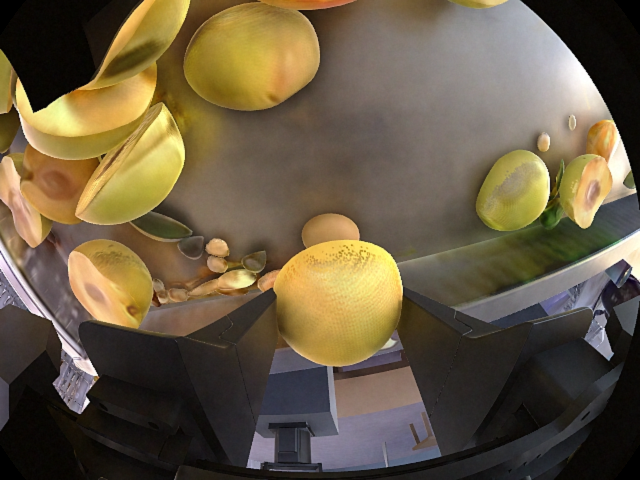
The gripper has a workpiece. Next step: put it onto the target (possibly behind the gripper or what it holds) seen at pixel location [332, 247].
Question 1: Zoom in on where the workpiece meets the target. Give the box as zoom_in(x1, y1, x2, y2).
zoom_in(230, 200, 430, 400)
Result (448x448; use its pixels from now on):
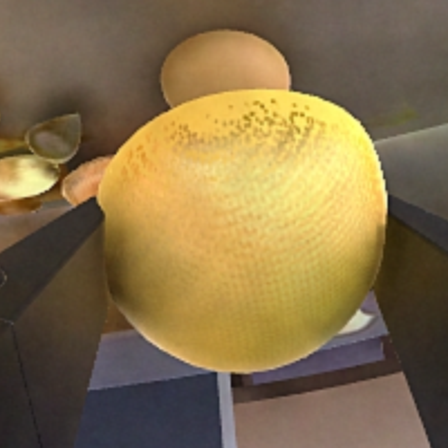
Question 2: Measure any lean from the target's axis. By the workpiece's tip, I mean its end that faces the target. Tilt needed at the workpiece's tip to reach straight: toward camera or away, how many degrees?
Away, 3°
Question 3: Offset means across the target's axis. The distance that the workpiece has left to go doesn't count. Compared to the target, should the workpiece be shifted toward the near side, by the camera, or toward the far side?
Toward the near side, 2.4 mm.
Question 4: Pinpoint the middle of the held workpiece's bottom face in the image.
(246, 216)
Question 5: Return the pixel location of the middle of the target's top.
(230, 106)
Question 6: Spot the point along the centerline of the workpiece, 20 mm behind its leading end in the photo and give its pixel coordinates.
(253, 301)
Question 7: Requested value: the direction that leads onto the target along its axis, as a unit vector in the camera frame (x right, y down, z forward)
[-0.05, -0.54, 0.84]
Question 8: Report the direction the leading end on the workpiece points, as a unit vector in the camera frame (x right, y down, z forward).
[-0.01, -0.58, 0.81]
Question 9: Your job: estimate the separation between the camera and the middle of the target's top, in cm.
14.0 cm
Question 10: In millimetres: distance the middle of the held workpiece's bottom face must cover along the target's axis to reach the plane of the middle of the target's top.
34.6 mm
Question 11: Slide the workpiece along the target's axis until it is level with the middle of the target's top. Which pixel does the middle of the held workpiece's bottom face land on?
(230, 115)
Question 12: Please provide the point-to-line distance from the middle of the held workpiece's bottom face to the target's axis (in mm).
2.4
